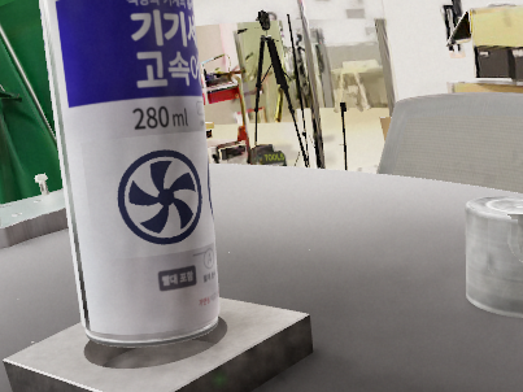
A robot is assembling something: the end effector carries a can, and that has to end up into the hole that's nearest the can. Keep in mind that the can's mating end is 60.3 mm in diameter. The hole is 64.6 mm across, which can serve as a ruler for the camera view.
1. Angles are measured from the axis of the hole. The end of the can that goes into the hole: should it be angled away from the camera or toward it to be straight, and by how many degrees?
Away from the camera, 4°
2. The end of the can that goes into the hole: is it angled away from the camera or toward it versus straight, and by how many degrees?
Toward the camera, 4°
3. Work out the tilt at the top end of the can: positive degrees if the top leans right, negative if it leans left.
+5°
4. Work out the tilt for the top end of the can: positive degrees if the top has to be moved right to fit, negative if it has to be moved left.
-5°
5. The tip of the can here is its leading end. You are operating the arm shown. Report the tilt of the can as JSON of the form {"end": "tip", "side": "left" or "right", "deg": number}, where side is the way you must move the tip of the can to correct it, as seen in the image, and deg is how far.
{"end": "tip", "side": "right", "deg": 5}
